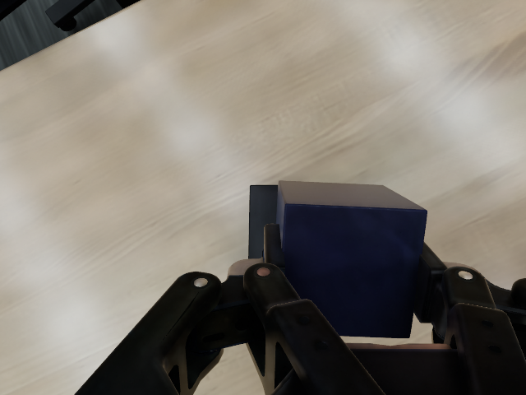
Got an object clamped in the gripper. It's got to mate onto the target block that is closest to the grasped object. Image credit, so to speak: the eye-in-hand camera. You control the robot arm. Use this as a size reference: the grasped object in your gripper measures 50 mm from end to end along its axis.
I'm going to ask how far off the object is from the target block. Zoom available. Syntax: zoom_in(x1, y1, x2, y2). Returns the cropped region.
zoom_in(180, 110, 460, 390)
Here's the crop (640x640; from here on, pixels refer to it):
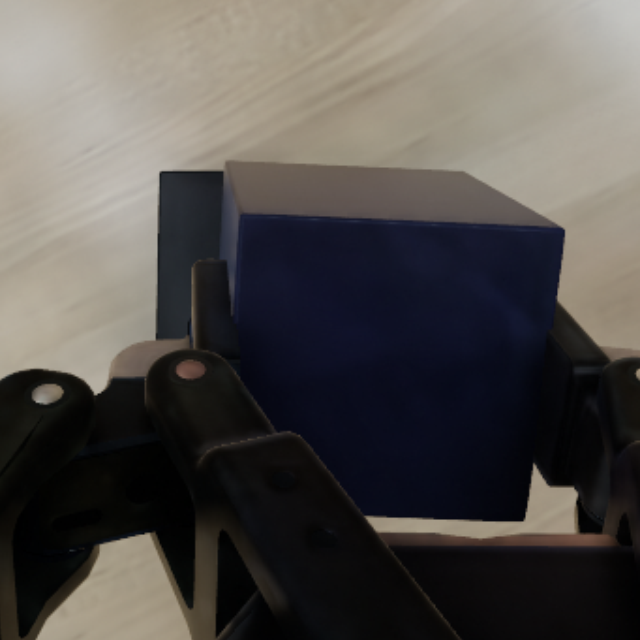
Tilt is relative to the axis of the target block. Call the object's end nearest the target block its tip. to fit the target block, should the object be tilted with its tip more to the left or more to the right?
right
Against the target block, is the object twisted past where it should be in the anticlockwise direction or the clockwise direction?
clockwise
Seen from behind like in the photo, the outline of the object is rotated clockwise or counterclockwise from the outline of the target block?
clockwise
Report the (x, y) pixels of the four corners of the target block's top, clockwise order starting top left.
(157, 169), (435, 169), (439, 455), (152, 446)
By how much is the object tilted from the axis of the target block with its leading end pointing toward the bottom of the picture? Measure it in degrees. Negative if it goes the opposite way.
-18
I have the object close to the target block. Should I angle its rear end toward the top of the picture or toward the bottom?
Top
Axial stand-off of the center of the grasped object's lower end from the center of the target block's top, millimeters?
Unclear from nearly end-on: probably 16 to 38 mm. A look from the side would help.
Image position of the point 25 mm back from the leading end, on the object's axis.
(357, 321)
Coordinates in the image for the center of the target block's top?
(293, 308)
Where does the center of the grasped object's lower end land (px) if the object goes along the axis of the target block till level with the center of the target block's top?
(328, 280)
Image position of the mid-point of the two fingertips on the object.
(352, 301)
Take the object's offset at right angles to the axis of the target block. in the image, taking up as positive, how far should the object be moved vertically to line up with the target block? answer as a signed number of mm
-6 mm
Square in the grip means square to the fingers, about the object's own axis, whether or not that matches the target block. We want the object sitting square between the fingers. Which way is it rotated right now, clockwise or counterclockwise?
Right now it's rotated clockwise, by 2°.
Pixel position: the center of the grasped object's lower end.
(335, 280)
